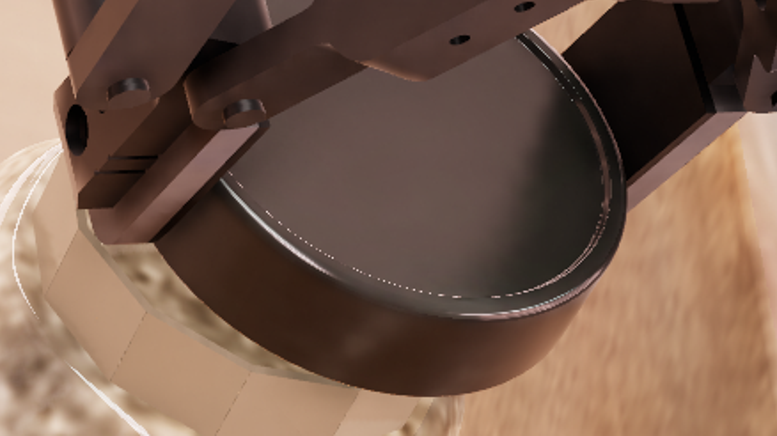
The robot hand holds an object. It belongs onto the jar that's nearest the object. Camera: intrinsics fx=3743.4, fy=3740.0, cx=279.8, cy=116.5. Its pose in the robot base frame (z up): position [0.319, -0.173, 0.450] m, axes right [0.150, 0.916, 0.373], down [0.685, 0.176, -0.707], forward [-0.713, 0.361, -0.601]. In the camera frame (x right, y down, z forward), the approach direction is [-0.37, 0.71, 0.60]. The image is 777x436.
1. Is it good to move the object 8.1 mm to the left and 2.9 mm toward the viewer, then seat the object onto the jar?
Not yet. Tilt the object's top 4 degrees away from the viewer, pivoting on its lower end. Then make that move, and slide it straight on.
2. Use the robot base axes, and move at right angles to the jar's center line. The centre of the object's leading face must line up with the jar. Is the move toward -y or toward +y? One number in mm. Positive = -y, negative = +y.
8.5
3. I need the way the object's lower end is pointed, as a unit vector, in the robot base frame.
[-0.07, 0.02, -1.00]
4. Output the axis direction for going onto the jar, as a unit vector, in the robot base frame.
[0.00, 0.00, -1.00]
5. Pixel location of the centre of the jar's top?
(272, 222)
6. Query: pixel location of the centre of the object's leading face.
(352, 203)
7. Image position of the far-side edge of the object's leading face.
(426, 66)
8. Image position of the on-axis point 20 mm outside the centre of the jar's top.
(330, 115)
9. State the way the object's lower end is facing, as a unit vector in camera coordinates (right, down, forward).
[-0.36, 0.66, 0.65]
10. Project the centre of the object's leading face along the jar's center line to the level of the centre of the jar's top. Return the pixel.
(332, 239)
